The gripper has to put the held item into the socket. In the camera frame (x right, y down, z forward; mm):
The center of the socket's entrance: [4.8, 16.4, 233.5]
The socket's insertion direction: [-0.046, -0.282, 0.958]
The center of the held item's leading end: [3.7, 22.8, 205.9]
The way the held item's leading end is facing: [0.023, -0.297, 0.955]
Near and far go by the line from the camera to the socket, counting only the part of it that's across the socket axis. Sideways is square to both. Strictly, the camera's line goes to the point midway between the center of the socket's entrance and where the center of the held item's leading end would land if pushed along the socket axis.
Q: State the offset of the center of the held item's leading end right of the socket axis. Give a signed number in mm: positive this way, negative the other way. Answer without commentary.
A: -2

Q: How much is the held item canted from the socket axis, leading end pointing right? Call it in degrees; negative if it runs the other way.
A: +4

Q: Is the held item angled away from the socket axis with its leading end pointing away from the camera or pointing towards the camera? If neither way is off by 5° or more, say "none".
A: none

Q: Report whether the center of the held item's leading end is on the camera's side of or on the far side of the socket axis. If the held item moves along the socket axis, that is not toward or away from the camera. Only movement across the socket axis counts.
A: camera's side
